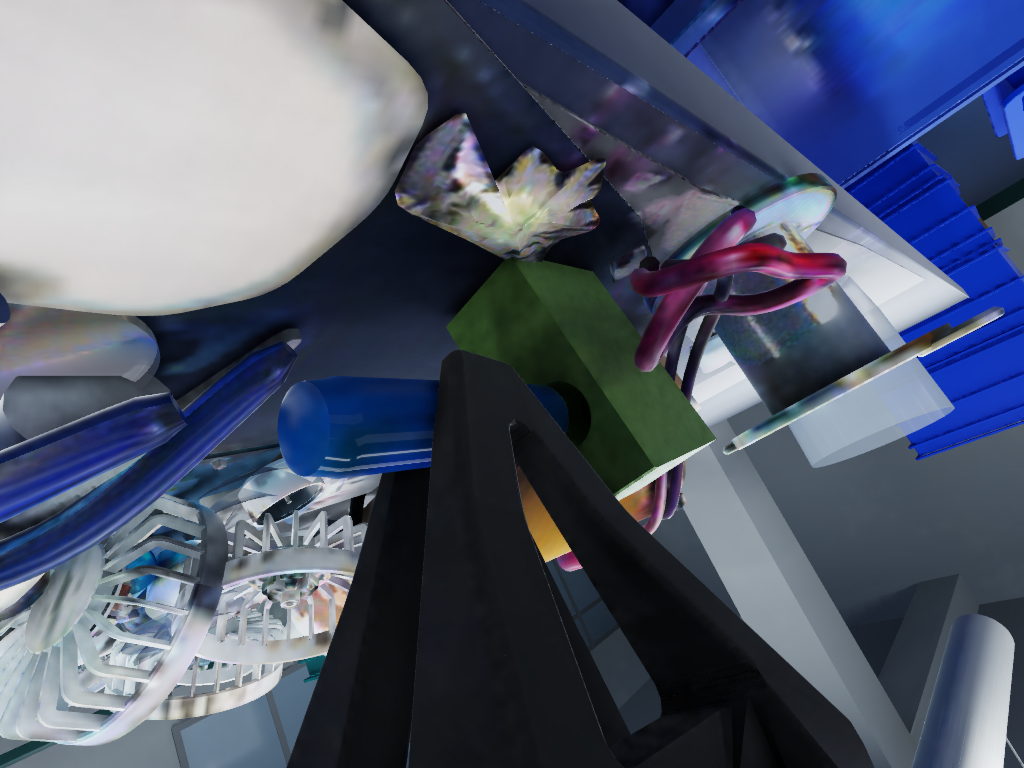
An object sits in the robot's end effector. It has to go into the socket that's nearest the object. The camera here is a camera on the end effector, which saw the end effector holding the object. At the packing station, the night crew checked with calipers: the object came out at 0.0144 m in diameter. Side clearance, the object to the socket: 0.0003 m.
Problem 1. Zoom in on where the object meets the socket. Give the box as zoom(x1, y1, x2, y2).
zoom(330, 290, 660, 620)
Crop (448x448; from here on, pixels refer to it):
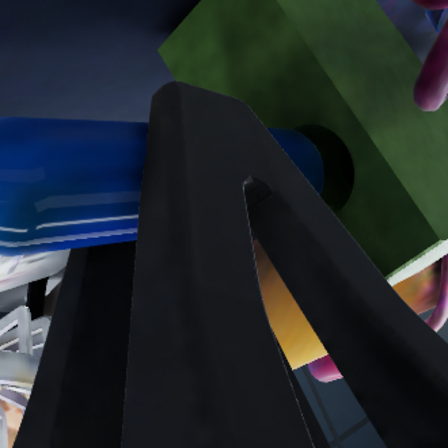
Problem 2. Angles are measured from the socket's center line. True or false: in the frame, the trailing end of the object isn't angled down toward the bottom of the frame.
True
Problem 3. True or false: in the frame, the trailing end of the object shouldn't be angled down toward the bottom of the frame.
False
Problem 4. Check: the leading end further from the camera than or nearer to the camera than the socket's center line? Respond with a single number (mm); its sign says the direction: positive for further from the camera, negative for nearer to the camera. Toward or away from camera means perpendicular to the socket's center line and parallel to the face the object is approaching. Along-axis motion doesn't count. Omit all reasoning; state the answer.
3.4
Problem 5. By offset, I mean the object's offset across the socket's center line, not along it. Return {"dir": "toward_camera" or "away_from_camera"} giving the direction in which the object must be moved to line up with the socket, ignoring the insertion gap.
{"dir": "toward_camera"}
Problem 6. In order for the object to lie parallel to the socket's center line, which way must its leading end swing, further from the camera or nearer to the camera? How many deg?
Further, 0.3 degrees
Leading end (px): [290, 173]
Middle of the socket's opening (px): [311, 172]
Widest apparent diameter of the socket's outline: 96 px
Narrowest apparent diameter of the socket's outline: 81 px
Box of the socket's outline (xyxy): [271, 124, 354, 219]
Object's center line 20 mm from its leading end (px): [207, 177]
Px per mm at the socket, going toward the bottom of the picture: 6.4
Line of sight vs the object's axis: 34.6 degrees
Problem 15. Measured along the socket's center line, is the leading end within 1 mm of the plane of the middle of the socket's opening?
Yes
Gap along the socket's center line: 0.8 mm
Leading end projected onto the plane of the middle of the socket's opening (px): [293, 173]
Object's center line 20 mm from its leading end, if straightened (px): [209, 189]
